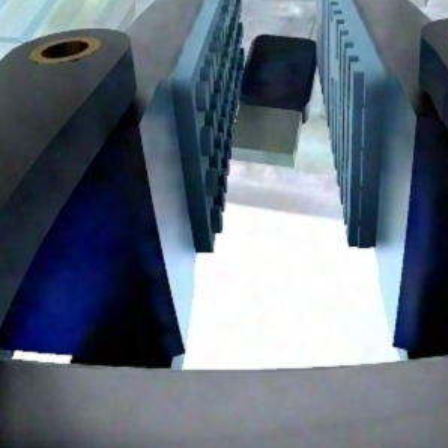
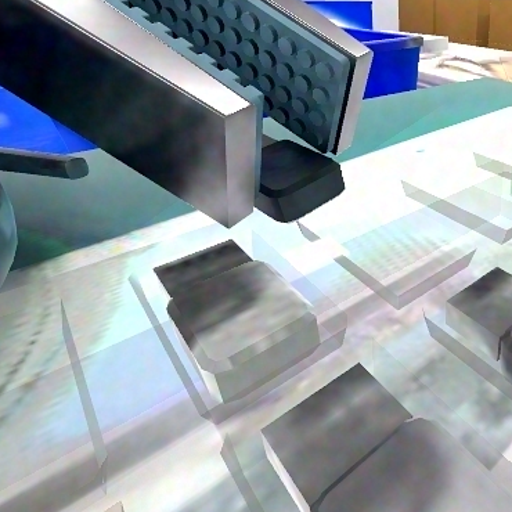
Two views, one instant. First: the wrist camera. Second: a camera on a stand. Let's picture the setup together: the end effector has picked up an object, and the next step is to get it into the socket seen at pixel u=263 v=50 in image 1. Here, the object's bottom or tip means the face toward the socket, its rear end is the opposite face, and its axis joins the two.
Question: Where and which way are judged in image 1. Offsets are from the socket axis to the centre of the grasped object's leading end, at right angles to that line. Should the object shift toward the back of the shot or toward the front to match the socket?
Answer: Toward the back

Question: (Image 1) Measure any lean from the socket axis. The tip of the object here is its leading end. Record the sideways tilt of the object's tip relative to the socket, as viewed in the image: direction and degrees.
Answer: Left, 9°

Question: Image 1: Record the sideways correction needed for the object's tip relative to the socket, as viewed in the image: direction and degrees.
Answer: Right, 9°

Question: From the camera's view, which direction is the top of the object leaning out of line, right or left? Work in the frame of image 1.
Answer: Right

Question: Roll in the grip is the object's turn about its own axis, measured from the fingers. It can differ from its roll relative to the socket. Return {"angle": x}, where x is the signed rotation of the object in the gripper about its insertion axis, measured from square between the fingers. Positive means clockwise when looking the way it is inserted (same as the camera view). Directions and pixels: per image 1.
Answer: {"angle": 11}

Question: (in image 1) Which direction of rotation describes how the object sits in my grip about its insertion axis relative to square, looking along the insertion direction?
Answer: Clockwise

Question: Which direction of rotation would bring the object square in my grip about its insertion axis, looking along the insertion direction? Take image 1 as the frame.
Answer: Counterclockwise

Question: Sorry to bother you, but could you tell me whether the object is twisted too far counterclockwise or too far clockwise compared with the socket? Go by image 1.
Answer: Counterclockwise
